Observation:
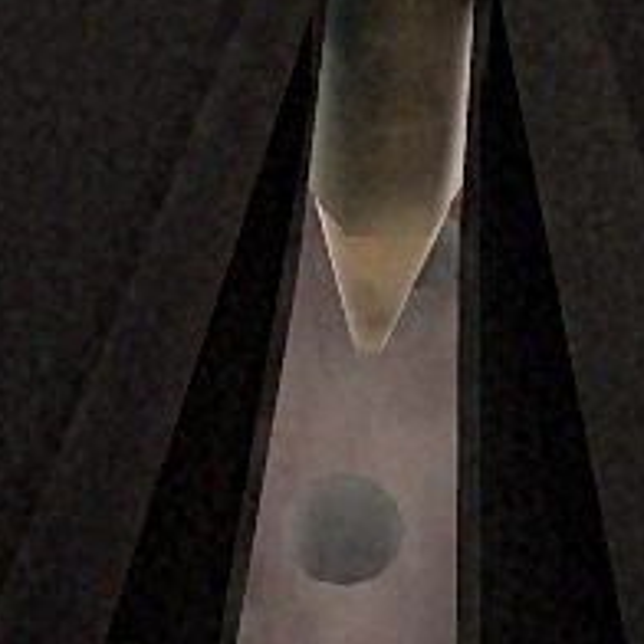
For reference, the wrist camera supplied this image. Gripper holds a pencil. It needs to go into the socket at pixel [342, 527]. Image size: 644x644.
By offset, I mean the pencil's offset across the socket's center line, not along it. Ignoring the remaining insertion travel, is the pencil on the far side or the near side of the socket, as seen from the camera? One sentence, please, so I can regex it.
It is on the far side.
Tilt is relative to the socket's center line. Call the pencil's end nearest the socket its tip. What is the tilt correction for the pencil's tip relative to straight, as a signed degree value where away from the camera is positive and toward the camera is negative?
+2°
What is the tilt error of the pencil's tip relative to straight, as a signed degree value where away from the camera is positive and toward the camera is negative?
-2°
